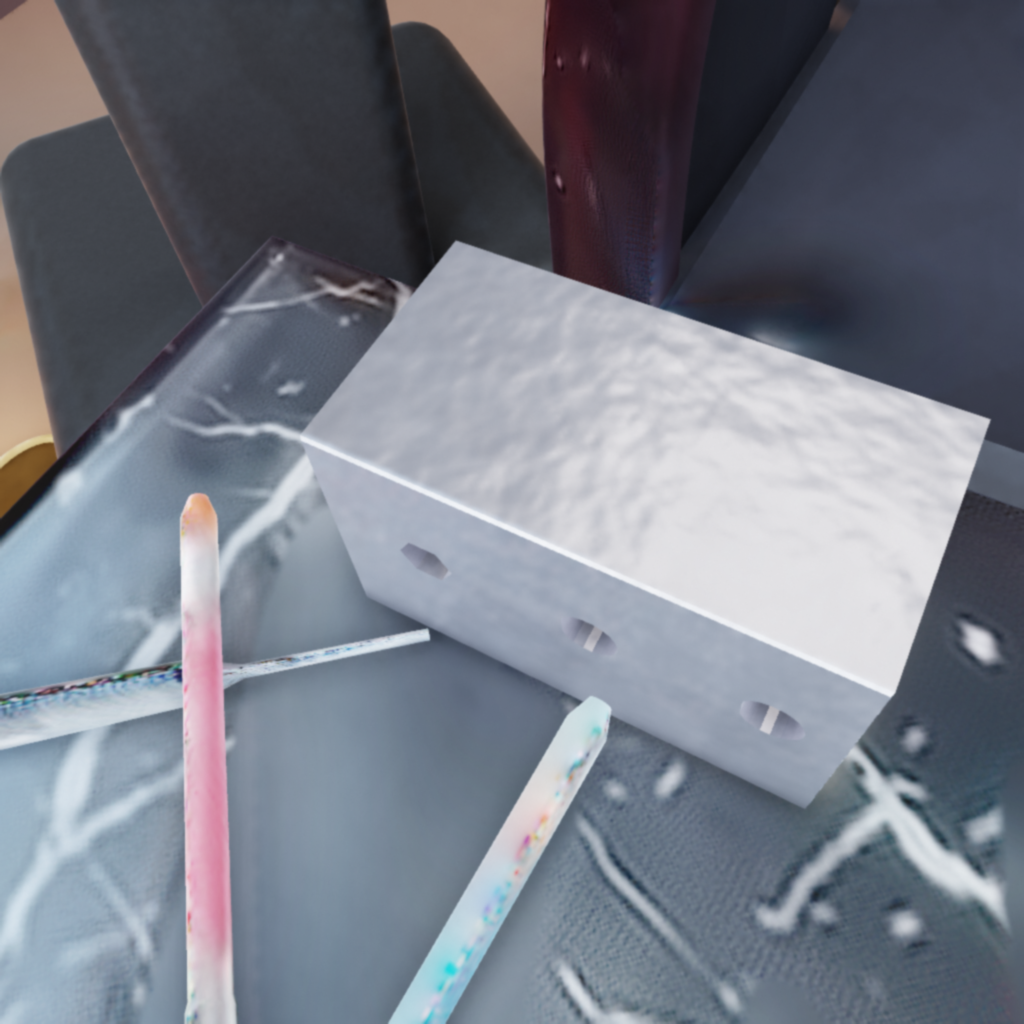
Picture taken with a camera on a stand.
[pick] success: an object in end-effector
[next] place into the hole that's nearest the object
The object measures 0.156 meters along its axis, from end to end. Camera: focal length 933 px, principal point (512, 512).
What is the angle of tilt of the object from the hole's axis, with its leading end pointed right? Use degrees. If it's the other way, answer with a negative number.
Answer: +3
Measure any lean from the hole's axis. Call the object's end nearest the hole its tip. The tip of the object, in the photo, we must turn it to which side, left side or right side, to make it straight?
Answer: left
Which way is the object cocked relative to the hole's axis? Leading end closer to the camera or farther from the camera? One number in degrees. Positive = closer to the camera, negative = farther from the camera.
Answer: +5
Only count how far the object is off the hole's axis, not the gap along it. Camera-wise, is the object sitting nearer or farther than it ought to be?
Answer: nearer
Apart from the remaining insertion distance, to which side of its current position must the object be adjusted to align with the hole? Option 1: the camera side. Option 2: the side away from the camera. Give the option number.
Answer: 2
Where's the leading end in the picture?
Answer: (600, 703)
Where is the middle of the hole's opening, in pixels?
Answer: (587, 636)
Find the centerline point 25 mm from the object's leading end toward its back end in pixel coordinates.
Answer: (519, 843)
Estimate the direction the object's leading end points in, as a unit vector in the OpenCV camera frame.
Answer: [0.52, -0.77, 0.36]
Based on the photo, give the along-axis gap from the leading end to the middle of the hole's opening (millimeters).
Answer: 9.8
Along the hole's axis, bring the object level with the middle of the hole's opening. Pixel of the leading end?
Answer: (626, 653)
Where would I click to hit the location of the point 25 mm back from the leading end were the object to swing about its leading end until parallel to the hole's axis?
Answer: (527, 846)
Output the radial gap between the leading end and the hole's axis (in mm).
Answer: 7.1
